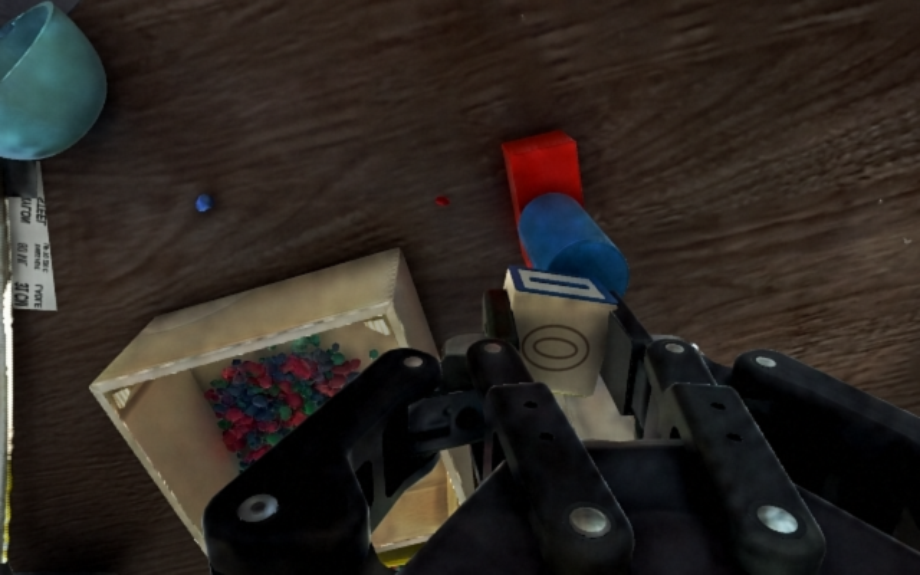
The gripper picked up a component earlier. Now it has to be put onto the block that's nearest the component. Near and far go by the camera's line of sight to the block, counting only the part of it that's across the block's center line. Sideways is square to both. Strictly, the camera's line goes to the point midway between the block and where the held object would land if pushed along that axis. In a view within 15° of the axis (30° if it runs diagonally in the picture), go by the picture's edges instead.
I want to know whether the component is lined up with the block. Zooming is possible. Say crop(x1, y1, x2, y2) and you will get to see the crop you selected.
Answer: crop(390, 160, 680, 450)
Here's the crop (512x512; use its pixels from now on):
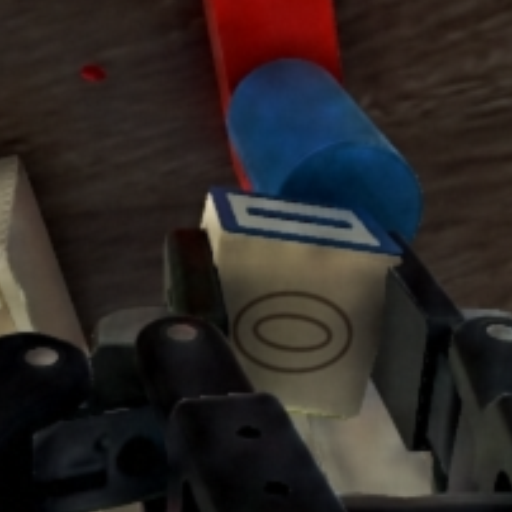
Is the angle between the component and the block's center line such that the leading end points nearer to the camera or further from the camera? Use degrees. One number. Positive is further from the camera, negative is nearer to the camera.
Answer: 7
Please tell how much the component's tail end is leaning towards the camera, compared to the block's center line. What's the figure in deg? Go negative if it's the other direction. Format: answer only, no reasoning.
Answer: 7
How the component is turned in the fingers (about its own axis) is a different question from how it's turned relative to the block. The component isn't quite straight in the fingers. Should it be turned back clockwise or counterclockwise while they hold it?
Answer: It should be turned back counterclockwise, 9 degrees.
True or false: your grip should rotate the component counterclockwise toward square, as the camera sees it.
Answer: True
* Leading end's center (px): (268, 271)
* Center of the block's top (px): (348, 216)
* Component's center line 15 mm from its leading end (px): (282, 301)
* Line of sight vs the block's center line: 29 degrees
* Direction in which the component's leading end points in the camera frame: [-0.02, -0.30, 0.95]
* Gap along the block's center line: 4.4 mm
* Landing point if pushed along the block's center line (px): (264, 261)
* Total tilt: 8 degrees
